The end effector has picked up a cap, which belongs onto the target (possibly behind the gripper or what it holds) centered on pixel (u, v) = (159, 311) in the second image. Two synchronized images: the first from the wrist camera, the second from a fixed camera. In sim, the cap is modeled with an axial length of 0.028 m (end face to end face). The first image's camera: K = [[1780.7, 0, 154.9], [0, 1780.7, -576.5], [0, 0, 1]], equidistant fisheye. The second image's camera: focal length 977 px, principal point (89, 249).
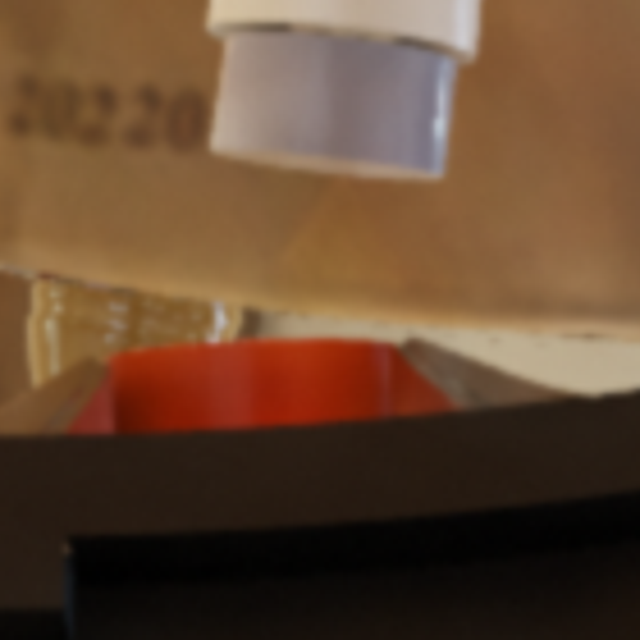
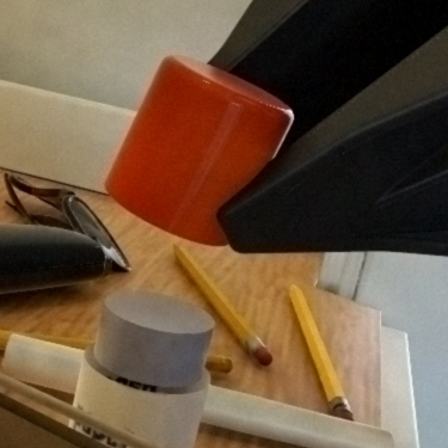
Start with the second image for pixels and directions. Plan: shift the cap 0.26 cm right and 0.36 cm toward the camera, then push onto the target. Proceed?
No. Swing the cap's back end 13 degrees left, pivoting on its leading end. Then make that move, and slide it straight on.

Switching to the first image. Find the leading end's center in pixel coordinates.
(251, 355)

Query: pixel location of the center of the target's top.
(326, 165)

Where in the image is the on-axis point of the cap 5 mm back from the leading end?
(253, 407)

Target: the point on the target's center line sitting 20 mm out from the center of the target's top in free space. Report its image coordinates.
(297, 374)

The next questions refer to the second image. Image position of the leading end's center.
(167, 212)

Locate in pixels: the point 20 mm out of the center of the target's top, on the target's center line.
(181, 212)

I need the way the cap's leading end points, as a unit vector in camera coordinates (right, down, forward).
[-0.39, 0.86, 0.31]

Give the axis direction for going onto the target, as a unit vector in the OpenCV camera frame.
[-0.19, 0.94, 0.28]

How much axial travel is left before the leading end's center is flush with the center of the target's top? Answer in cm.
1.87 cm

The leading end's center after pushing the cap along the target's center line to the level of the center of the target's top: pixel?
(147, 302)

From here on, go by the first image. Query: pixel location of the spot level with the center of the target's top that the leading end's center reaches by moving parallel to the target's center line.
(279, 159)
